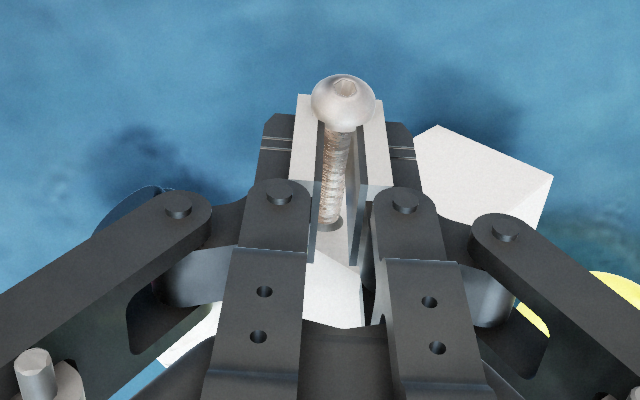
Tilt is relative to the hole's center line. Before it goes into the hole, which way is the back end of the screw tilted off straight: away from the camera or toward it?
The back end is tilted 25° toward the camera.
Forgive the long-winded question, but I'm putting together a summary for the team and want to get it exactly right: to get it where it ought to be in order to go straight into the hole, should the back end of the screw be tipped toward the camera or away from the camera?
Away
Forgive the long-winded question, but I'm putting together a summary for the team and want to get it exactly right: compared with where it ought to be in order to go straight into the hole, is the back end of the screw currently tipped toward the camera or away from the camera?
Toward
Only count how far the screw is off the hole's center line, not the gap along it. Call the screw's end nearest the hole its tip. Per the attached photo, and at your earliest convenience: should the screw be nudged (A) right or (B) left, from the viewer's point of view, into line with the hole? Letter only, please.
B
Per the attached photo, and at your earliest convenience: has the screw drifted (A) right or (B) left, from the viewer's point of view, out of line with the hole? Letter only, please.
A
